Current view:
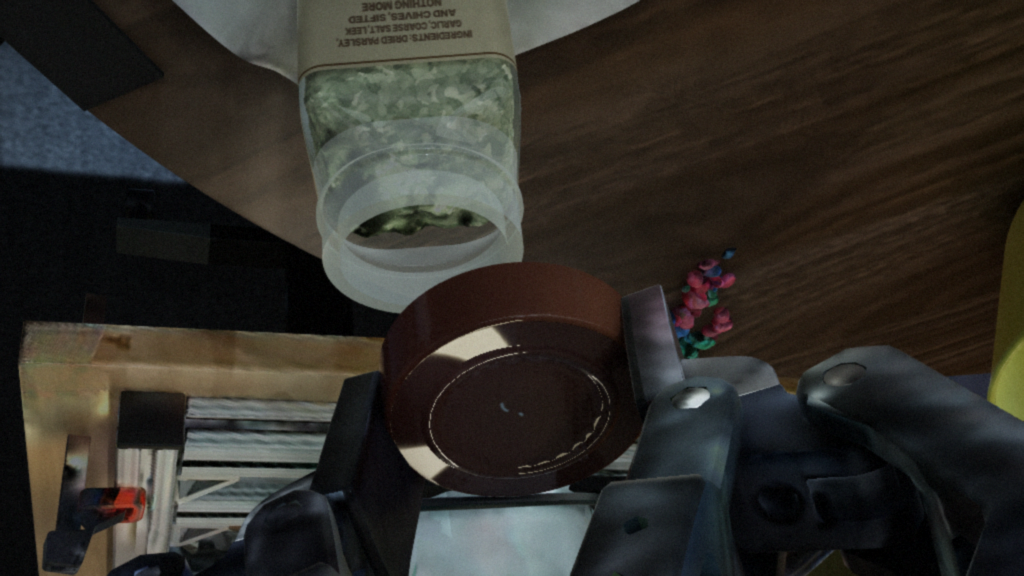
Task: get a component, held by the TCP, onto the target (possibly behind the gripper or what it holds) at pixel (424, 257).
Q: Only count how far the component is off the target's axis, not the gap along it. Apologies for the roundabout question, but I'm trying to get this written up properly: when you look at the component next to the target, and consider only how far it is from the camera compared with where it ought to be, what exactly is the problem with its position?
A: It's too close to the camera

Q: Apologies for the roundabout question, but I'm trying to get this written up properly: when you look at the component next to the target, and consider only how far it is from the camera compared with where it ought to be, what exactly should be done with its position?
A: Move it farther from the camera

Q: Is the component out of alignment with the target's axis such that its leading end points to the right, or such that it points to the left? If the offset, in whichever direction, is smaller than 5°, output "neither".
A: neither

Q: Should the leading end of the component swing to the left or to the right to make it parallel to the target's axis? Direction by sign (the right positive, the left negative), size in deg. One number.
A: 1

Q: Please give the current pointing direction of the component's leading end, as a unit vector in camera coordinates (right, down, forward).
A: [-0.13, -0.68, 0.73]

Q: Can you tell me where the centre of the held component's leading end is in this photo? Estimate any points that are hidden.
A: (511,359)

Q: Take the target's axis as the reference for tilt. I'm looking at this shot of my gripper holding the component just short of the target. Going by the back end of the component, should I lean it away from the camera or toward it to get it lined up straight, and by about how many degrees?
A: Away from the camera, 12°

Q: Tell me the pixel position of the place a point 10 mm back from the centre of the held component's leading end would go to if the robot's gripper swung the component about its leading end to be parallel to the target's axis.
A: (518,411)

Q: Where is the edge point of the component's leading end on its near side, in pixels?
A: (503,261)

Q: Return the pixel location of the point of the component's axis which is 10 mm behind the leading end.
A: (519,404)

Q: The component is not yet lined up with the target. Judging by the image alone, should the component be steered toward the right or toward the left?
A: Toward the left

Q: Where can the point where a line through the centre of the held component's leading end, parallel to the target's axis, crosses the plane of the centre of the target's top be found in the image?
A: (494,228)

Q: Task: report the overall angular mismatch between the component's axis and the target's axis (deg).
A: 12
